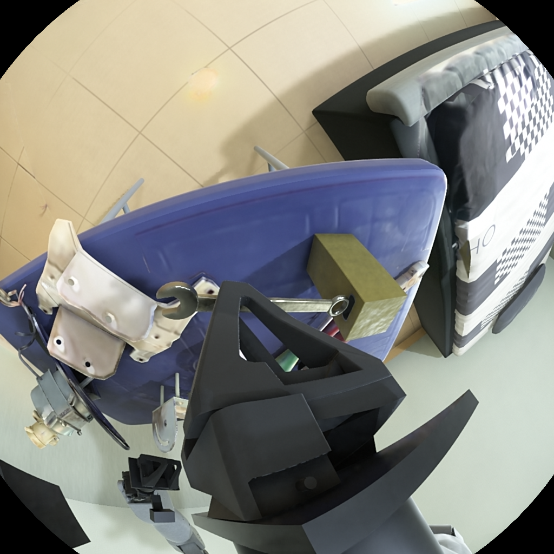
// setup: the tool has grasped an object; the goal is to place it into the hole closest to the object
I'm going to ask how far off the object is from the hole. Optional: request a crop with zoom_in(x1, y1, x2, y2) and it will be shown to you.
zoom_in(260, 240, 390, 370)
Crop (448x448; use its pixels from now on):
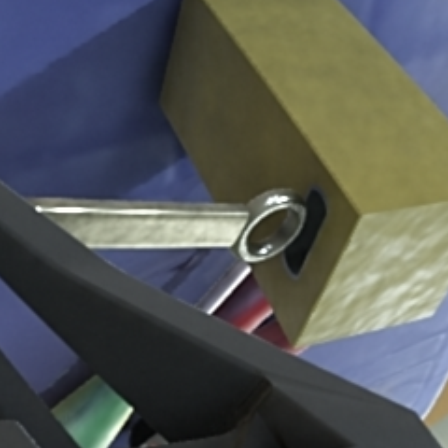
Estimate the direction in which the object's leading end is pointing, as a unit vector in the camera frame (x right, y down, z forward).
[0.87, 0.07, 0.48]
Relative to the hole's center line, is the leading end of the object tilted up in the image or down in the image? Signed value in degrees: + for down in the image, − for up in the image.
+5.2
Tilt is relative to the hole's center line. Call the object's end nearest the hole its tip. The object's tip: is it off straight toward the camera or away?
Away, by 14.6°.
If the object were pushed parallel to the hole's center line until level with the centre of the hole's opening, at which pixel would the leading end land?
(303, 224)
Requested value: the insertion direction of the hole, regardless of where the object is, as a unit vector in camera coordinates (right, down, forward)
[0.96, -0.07, 0.27]
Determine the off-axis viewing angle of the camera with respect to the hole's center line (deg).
58.0 degrees
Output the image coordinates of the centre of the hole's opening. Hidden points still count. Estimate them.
(304, 232)
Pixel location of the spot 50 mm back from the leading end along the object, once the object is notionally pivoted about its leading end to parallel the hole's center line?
(67, 255)
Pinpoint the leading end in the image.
(298, 225)
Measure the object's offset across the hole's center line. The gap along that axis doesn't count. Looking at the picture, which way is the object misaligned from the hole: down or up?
Up
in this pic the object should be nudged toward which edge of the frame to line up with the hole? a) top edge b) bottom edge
b
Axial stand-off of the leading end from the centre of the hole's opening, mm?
1 mm
